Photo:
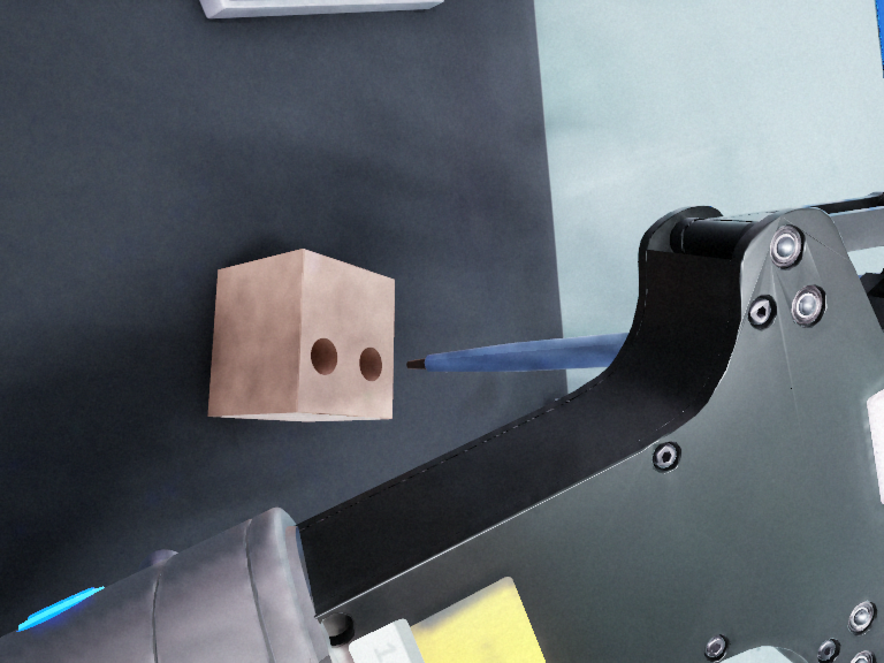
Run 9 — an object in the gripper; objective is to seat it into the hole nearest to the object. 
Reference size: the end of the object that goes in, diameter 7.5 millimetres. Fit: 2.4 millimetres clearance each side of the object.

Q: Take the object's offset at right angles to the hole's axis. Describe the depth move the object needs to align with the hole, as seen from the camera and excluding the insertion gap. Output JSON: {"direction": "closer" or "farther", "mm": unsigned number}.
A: {"direction": "farther", "mm": 2.4}
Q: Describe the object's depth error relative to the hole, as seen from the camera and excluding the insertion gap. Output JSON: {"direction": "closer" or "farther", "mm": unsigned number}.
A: {"direction": "closer", "mm": 2.4}
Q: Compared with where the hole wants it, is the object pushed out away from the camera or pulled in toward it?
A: Pulled in
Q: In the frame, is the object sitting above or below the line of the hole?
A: Below
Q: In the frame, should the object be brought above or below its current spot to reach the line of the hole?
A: Above
